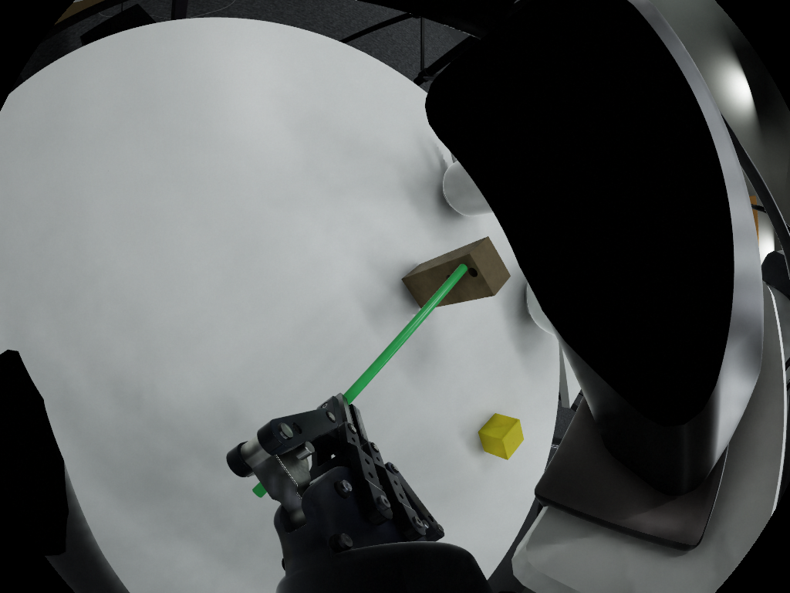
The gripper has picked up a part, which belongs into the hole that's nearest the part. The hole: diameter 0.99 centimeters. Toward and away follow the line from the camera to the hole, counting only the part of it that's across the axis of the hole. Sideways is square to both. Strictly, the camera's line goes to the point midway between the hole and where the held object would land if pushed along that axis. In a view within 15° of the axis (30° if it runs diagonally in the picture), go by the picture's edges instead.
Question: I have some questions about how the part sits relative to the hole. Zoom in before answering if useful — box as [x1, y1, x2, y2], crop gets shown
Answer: [420, 200, 520, 300]
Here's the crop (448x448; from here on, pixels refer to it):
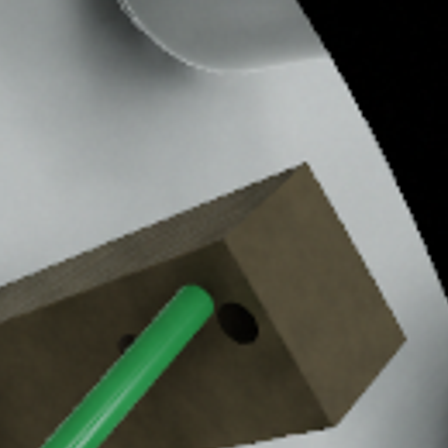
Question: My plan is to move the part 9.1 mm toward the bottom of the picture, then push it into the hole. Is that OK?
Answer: No. Tilt the part's rear end 4 deg toward the top of the picture and 3 deg to the near side, pivoting on its leading end. Then make that move, and slide it straight in.
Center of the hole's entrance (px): (237, 323)
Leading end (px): (196, 300)
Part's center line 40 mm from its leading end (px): (88, 427)
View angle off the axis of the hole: 47 deg
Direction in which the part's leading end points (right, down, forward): [0.63, -0.64, 0.44]
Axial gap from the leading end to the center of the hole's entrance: 3.4 mm
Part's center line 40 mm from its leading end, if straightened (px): (80, 411)
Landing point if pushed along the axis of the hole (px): (205, 292)
